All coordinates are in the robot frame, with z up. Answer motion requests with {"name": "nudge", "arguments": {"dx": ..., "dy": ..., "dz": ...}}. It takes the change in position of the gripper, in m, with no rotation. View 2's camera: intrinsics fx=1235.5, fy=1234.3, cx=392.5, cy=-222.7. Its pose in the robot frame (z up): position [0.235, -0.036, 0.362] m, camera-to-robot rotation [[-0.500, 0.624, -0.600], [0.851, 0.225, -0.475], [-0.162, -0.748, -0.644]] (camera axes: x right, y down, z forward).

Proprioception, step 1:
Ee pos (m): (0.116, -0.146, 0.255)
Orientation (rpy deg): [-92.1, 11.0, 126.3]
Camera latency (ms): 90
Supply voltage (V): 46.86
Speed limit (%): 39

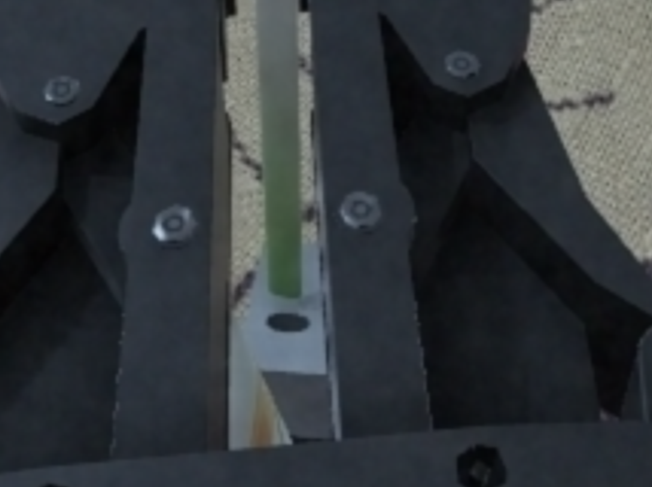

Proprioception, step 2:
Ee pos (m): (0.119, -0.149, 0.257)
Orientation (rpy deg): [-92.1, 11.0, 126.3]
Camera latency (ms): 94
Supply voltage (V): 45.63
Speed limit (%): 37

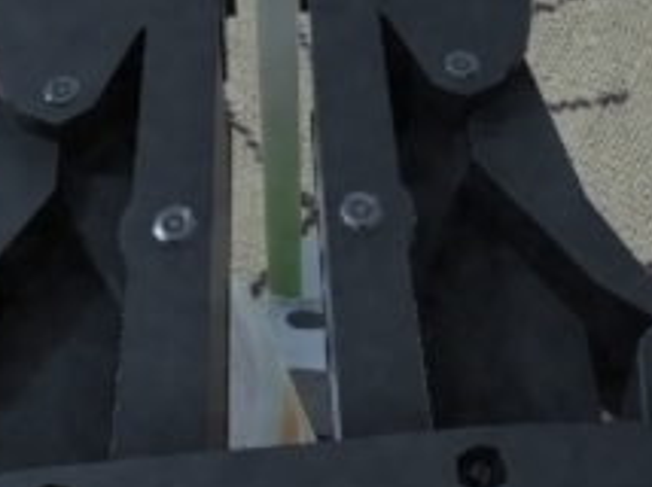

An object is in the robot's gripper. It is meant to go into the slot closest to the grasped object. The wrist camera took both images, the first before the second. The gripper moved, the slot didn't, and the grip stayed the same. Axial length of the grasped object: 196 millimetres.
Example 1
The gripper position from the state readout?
(0.119, -0.149, 0.257)

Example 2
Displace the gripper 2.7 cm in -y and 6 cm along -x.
{"name": "nudge", "arguments": {"dx": -0.060, "dy": -0.027, "dz": 0.000}}

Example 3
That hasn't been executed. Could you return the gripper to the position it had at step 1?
{"name": "nudge", "arguments": {"dx": -0.003, "dy": 0.003, "dz": -0.002}}
